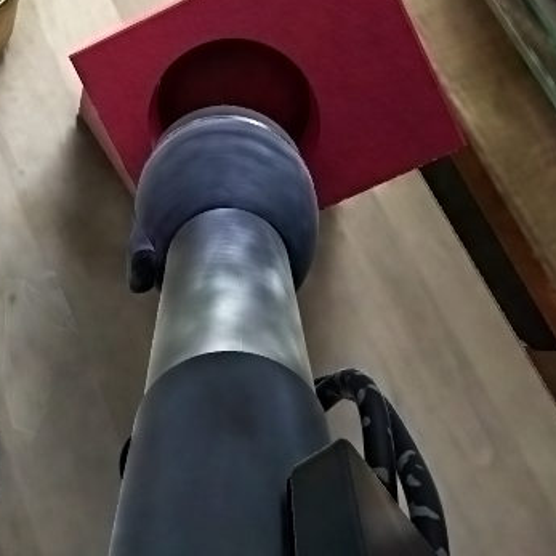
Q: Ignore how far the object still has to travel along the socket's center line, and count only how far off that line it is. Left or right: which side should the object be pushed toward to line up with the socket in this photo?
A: right

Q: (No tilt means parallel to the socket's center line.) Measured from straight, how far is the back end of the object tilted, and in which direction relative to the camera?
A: 2°, away from the camera

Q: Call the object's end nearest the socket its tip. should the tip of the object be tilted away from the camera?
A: yes

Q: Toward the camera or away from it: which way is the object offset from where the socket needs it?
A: Away
